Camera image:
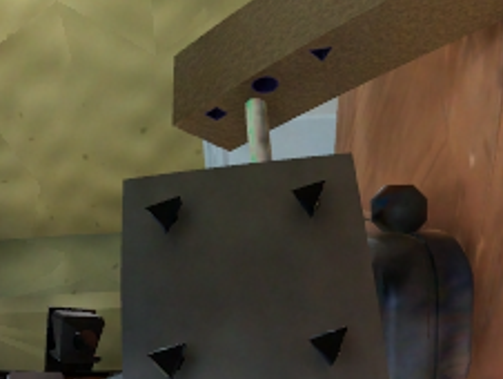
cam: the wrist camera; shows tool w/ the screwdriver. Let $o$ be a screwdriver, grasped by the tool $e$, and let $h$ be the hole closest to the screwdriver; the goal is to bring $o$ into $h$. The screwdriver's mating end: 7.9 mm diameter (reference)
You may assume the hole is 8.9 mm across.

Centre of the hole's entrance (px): (265, 84)
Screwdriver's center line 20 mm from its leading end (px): (259, 149)
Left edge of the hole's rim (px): (253, 85)
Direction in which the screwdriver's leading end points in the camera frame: [-0.10, -0.92, 0.37]
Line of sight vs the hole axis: 53 deg
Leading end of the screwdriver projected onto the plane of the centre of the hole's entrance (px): (254, 88)
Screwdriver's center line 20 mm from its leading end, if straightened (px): (259, 150)
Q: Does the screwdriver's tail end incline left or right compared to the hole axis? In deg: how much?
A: 0 deg
